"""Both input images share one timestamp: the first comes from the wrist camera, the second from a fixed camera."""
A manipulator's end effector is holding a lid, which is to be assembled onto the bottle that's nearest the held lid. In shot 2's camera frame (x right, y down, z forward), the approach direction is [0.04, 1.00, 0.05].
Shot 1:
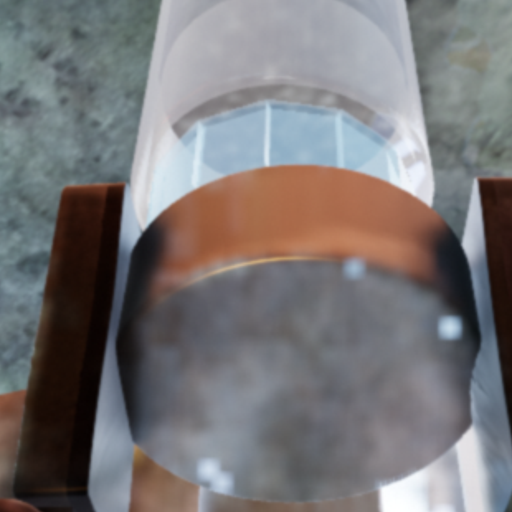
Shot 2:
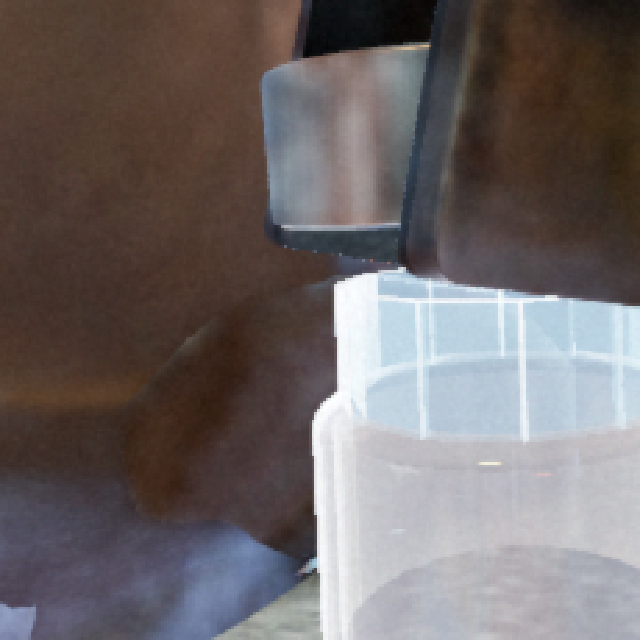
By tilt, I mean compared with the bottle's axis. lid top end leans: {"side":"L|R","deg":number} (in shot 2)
{"side":"L","deg":2}

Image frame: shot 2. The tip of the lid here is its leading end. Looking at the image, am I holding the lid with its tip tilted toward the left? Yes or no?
No

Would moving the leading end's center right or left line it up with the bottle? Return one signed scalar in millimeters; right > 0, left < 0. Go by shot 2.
3.1

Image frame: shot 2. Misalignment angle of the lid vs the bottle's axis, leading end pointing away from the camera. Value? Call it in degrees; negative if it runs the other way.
1

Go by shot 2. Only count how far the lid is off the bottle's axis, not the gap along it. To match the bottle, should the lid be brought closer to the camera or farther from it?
Closer

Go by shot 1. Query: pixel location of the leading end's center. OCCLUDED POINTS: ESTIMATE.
(299, 298)

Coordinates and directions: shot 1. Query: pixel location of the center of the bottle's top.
(283, 270)

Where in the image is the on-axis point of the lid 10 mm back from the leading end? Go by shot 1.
(300, 359)

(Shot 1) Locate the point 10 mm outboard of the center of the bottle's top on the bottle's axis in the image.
(282, 328)

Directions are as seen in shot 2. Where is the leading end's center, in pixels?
(476, 211)

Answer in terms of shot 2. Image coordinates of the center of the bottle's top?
(507, 277)

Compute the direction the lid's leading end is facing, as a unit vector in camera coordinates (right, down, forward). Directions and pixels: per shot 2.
[0.07, 1.00, 0.07]

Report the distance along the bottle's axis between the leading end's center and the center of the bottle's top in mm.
7.2 mm

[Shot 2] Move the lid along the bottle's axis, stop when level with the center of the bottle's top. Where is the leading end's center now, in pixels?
(479, 277)

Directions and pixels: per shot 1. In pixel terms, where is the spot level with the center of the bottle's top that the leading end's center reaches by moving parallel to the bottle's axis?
(298, 257)
